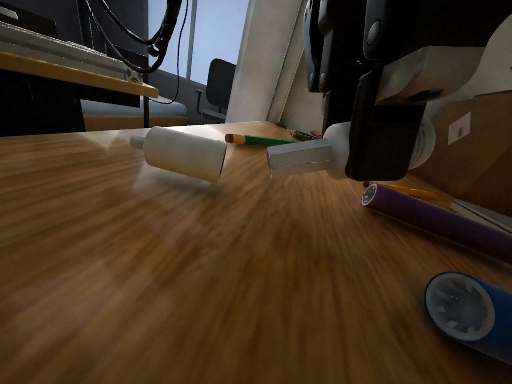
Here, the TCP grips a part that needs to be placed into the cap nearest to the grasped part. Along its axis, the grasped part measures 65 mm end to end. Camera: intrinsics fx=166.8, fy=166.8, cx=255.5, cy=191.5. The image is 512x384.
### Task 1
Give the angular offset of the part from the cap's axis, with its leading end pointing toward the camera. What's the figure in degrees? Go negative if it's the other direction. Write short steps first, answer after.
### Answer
If it were straight, the part would be seen about 102° from end-on
It's seen about 95° from end-on
Its tail end leans 102 - 95 = 7° toward the camera, so its leading end points away from the camera
Answer: -7
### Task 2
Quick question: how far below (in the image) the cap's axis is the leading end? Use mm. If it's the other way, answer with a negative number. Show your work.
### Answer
Leading end at (269, 163), cap at (222, 163)
Gap along the axis ≈ 20.5 mm
Pushed straight in, it lands at (225, 151)
Its miss has a component of 12.9 px up in the image
Scale that way ≈ 2.25 px/mm
Offset = 12.9 / 2.25 = 5.7 mm
Answer: -5.7
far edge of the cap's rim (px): (223, 163)
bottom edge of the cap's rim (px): (218, 181)
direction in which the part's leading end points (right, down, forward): [-0.99, 0.15, 0.01]
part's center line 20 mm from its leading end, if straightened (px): (307, 173)
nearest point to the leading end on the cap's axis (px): (265, 174)
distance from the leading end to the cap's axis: 6.0 mm
